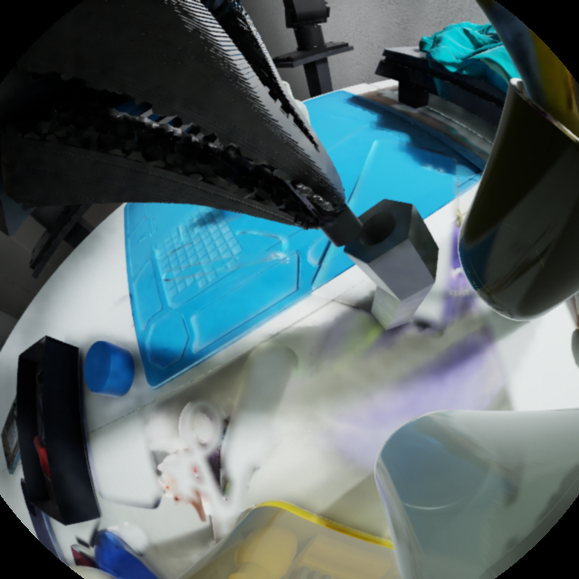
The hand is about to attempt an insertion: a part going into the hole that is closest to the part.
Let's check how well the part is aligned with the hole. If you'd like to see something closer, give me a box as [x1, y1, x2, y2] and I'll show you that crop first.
[300, 180, 460, 340]
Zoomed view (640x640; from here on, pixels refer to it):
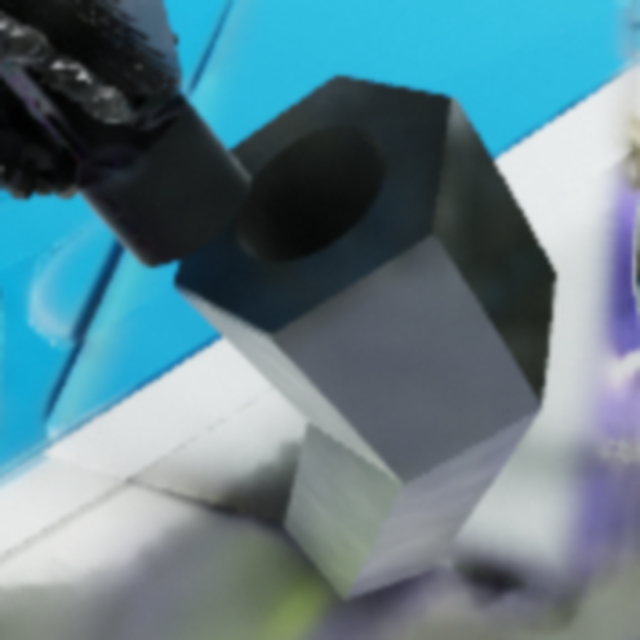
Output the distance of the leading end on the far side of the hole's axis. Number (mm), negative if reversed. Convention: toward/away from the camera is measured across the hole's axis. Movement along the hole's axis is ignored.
-5
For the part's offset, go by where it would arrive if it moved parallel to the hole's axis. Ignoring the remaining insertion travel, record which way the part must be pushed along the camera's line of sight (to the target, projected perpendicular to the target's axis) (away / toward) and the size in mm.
Away, 5 mm
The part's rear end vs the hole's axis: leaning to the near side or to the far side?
Far side
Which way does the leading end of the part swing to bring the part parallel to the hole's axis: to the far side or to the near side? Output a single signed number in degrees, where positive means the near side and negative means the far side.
-9.6
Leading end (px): (193, 218)
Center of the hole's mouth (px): (308, 191)
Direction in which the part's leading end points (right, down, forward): [0.68, 0.62, 0.39]
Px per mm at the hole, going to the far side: 7.2
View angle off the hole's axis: 54.0°
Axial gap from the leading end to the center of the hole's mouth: 9 mm
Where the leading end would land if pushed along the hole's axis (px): (257, 286)
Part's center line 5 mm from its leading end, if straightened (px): (151, 176)
